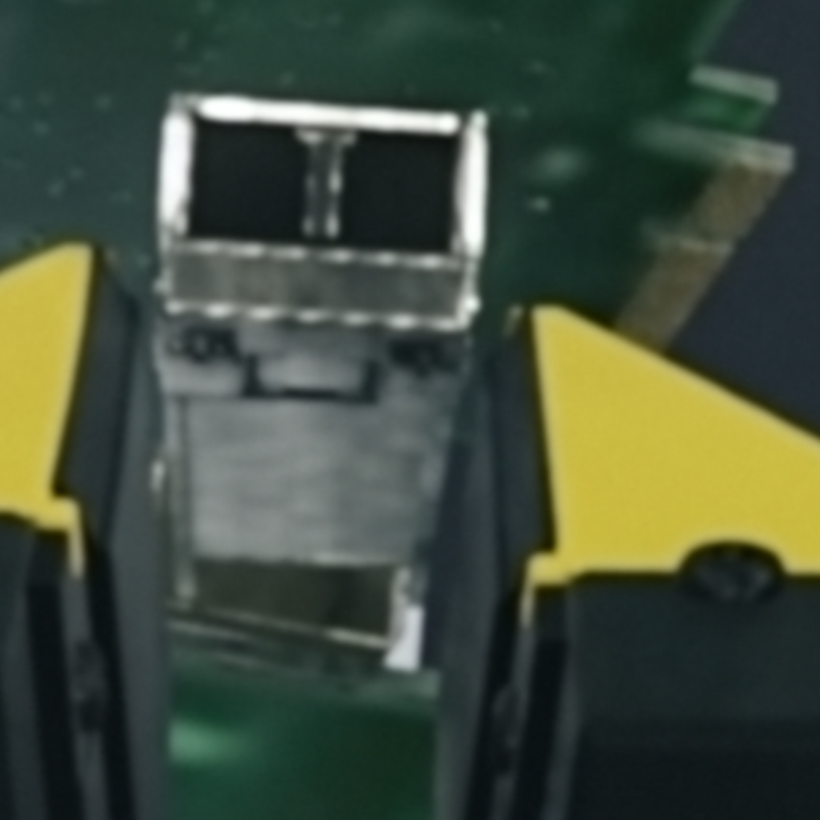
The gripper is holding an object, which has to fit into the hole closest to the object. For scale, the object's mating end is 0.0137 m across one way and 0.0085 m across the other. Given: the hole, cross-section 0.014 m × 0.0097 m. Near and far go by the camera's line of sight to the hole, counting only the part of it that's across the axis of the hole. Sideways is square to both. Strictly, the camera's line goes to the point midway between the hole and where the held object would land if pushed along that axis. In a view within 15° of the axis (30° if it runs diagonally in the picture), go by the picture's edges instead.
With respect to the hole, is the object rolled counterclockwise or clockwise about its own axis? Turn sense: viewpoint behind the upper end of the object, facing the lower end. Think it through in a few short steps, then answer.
Across its lower end, its midline runs from x=180, y=527 to x=427, y=541
Matched to the hole, that would run from x=180, y=521 to x=426, y=547
So it's rolled about 3° counterclockwise
Answer: Counterclockwise
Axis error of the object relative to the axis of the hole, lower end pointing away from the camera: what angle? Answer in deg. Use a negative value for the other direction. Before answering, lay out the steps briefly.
Lower end at x=304, y=534
50 mm back along its center line: x=319, y=245
If it were straight, that would be at x=597, y=49
The difference has a component of 272.6 px closer to the camera
At about 17.66 px/mm, that's 272.6 / 17.66 = 15.4 mm
Its upper end leans asin(15.4 / 50) = 18° that way, so its lower end points farther from the camera
Answer: 18
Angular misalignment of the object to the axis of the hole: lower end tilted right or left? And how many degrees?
Right, 7 degrees
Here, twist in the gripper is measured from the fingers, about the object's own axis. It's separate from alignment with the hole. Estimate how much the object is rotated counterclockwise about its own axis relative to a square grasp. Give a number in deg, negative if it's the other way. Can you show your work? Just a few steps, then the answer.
Across its lower end, its midline runs from x=180, y=527 to x=427, y=541
Square in the fingers, that would run from x=180, y=529 to x=427, y=540
So it's rolled about 1° clockwise
Answer: -1
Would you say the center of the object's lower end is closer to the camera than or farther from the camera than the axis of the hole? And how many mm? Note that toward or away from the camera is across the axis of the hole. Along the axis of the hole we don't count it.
Closer, 1.2 mm
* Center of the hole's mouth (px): x=278, y=545
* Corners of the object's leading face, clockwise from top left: x=185, y=454, x=430, y=469, x=423, y=614, x=174, y=601
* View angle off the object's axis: 15 degrees
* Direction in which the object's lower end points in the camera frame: [-0.14, 0.30, 0.94]
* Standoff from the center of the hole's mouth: 4.4 mm
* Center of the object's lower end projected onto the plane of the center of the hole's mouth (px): x=282, y=569
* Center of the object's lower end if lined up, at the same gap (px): x=299, y=510
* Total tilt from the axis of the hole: 19 degrees
